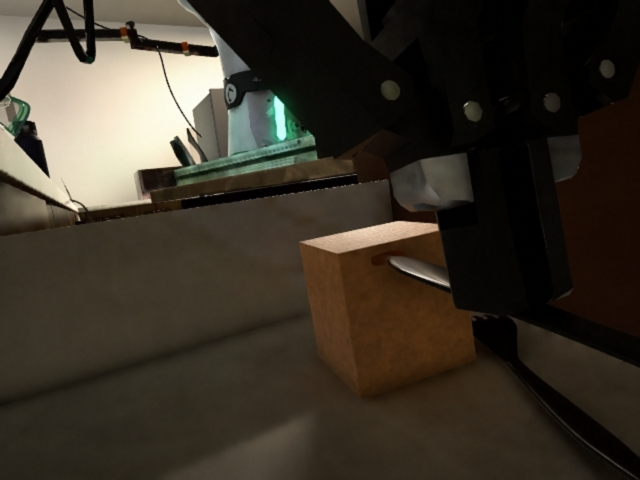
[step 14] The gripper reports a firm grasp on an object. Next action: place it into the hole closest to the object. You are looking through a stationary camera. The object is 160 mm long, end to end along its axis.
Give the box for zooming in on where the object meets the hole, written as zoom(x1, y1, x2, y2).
zoom(370, 200, 480, 310)
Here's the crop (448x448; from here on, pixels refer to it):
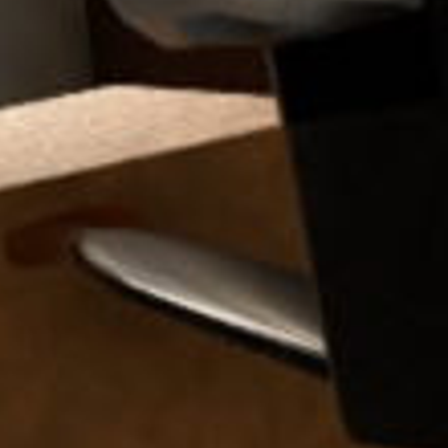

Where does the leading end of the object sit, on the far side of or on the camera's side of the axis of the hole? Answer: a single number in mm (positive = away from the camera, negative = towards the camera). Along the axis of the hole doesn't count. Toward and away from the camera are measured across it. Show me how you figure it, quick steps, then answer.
Leading end at [93, 242], hole at [73, 236]
Gap along the axis ≈ 5.0 mm
Pushed straight in, it lands at [69, 236]
Its miss has a component of 3.7 px towards the camera
Scale that way ≈ 8.98 px/mm
Offset = 3.7 / 8.98 = 0.4 mm
Final answer: -0.4

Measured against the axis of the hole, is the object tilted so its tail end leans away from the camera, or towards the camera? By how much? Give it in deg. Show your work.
Leading end at [93, 242]
30 mm back along its center line: [264, 304]
If it were straight, that would be at [275, 289]
The difference has a component of 6.5 px towards the camera
At about 10.64 px/mm, that's 6.5 / 10.64 = 0.6 mm
Its tail end leans asin(0.6 / 30) = 1° that way, so its leading end points away from the camera
Final answer: Towards, 1°

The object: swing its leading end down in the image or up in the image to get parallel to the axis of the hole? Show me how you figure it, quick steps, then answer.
Leading end at [93, 242]
30 mm back along its center line: [264, 304]
If it were straight, that would be at [275, 289]
The difference has a component of 17.9 px down in the image
At about 12.53 px/mm, that's 17.9 / 12.53 = 1.4 mm
Its tail end leans asin(1.4 / 30) = 3° that way, so its leading end points up in the image
Final answer: Down

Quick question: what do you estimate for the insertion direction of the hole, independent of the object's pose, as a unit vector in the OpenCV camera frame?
[-0.32, -0.08, 0.94]

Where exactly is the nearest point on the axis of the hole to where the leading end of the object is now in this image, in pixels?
[97, 242]
